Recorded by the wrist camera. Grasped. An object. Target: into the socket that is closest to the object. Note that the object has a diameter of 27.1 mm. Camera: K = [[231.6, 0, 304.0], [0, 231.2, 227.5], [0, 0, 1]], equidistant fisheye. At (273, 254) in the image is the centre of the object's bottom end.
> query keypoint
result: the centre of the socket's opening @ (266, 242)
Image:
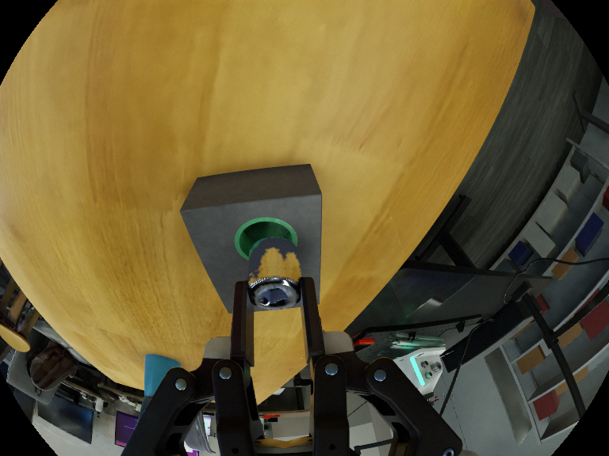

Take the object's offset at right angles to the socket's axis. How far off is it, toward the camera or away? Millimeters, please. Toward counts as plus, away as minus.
-1.5 mm
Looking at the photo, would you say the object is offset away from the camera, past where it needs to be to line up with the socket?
Yes
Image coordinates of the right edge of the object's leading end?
(298, 254)
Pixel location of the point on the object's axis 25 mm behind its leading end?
(274, 291)
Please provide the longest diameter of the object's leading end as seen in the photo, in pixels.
49 px
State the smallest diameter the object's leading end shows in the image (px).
35 px
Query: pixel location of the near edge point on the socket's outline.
(265, 221)
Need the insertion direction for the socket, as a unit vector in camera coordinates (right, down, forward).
[-0.13, -0.63, 0.77]
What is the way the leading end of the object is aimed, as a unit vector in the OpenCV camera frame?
[-0.11, -0.63, 0.77]
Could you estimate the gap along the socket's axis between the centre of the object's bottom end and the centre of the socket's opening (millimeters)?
8.1 mm
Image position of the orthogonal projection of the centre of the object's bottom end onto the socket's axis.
(266, 253)
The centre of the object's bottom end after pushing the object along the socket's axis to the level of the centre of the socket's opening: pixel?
(273, 244)
